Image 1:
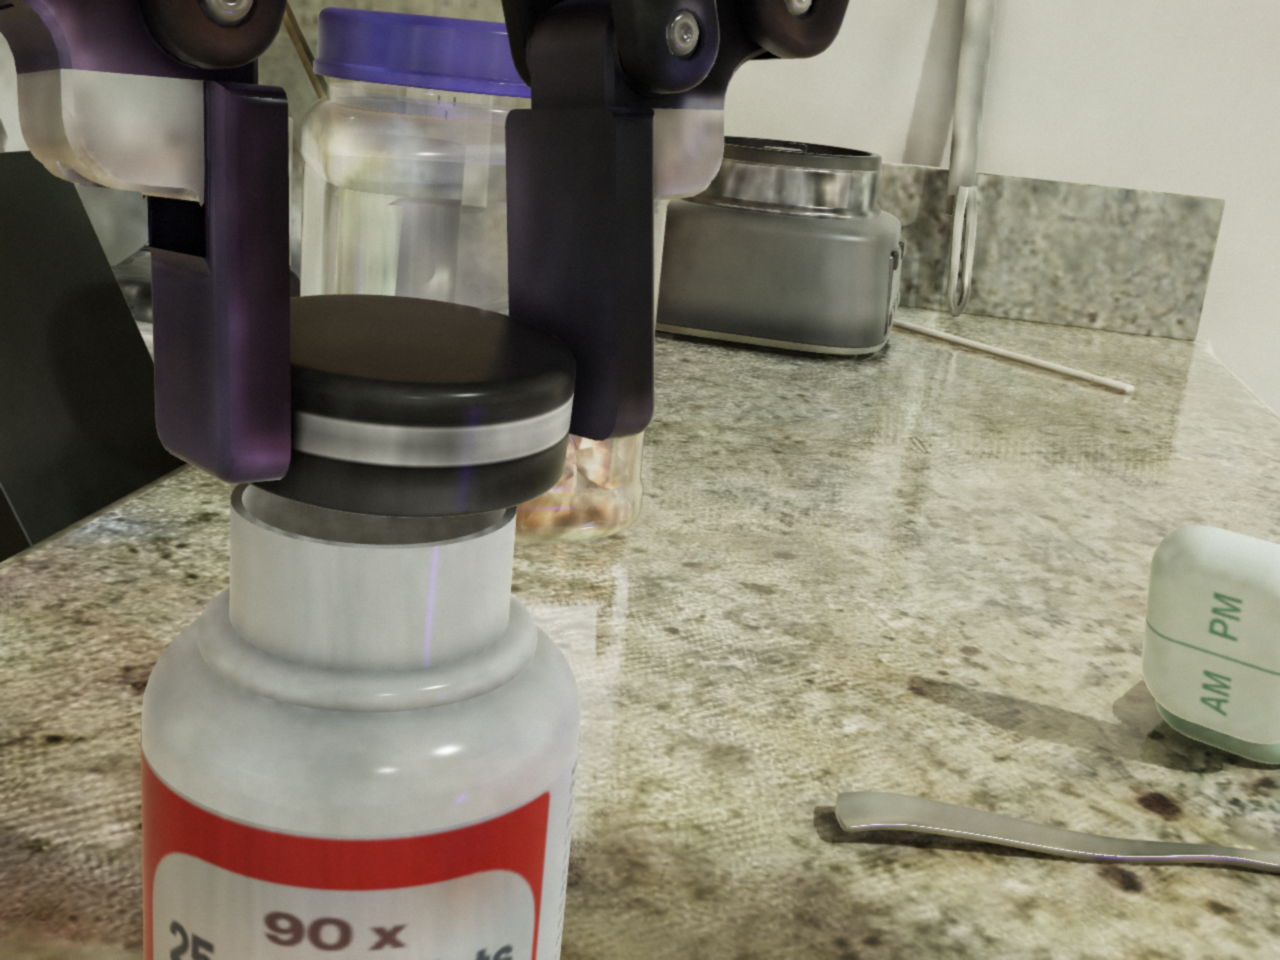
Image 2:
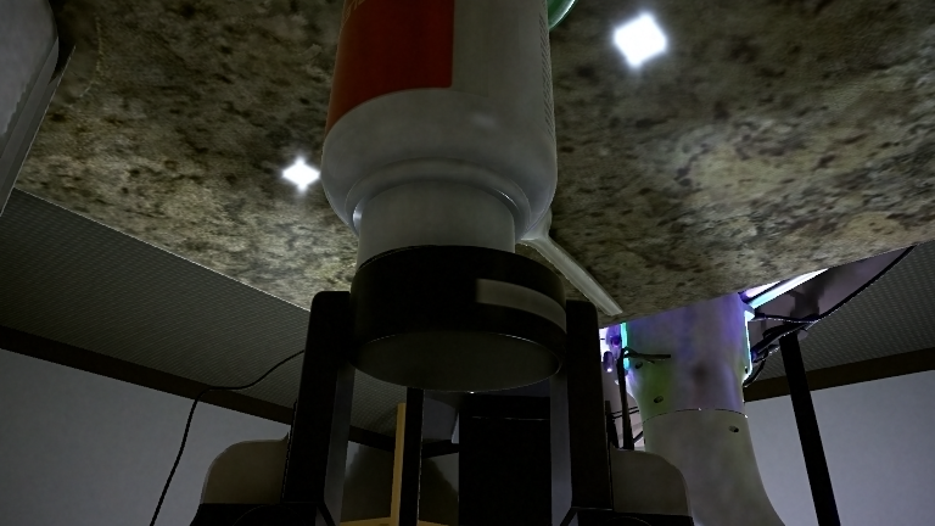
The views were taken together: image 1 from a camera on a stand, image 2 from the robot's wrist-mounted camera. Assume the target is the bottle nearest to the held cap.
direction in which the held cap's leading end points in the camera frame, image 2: [0.02, -0.90, 0.43]
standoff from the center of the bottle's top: 3.5 mm
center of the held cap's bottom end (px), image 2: [458, 291]
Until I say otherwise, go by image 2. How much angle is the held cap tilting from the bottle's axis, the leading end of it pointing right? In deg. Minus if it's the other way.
0
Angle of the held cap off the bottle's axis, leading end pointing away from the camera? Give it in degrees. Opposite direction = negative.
-3
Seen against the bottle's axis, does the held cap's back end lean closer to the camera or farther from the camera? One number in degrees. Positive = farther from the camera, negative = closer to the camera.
3
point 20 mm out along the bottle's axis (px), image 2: [430, 383]
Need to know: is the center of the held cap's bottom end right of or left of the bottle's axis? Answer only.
right
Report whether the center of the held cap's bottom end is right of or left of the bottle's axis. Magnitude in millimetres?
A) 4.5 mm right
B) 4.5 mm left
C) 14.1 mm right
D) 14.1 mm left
A
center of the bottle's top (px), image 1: [376, 498]
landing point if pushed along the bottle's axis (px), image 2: [458, 275]
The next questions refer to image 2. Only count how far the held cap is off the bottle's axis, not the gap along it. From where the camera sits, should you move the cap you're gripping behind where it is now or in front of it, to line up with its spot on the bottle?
Behind
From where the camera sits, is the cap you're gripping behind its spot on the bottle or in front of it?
In front
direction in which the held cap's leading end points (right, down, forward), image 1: [-0.12, 0.93, 0.34]
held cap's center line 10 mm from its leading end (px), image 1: [399, 371]
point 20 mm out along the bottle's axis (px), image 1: [382, 324]
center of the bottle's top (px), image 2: [435, 285]
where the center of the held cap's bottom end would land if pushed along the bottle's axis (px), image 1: [392, 482]
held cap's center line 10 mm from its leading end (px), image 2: [456, 342]
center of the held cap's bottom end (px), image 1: [393, 453]
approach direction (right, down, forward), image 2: [0.02, -0.88, 0.48]
